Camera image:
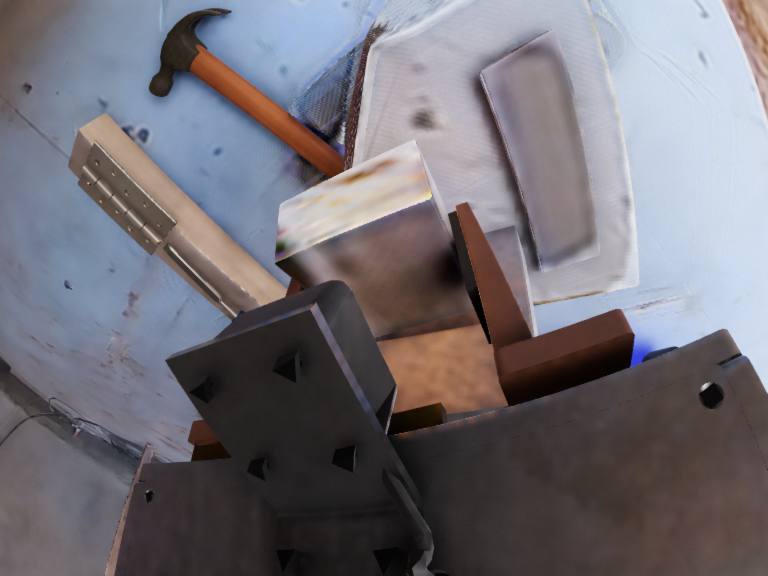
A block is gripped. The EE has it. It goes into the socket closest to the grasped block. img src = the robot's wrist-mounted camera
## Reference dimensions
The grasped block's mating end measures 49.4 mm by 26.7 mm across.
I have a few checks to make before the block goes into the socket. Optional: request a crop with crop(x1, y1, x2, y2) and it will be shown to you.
crop(260, 60, 530, 330)
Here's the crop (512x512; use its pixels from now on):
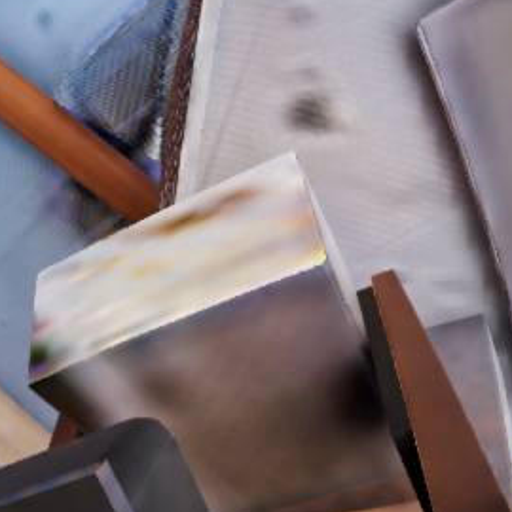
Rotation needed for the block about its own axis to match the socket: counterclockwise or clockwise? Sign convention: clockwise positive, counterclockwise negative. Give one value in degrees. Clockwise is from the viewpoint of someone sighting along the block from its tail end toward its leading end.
+9
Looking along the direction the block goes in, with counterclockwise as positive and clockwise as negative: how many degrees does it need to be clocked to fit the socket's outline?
-9°
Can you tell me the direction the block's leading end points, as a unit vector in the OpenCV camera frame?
[0.40, 0.47, 0.79]
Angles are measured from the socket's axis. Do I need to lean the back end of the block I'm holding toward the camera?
No.
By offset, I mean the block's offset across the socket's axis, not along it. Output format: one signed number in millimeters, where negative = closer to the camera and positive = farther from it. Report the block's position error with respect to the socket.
1.6
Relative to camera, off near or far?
Far
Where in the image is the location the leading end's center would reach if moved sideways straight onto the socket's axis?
[313, 454]
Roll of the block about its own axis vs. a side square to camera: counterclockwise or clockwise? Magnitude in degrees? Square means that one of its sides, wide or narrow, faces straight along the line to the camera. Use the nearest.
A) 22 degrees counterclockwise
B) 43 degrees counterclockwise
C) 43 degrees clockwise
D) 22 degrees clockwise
D
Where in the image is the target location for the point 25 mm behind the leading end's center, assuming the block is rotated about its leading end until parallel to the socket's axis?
[253, 373]
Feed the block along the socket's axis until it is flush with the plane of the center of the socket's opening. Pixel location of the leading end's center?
[308, 470]
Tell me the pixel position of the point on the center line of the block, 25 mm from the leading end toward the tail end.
[258, 399]
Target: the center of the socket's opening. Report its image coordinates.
[321, 468]
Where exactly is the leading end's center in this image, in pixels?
[300, 456]
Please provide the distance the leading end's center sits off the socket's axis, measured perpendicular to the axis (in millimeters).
3.2
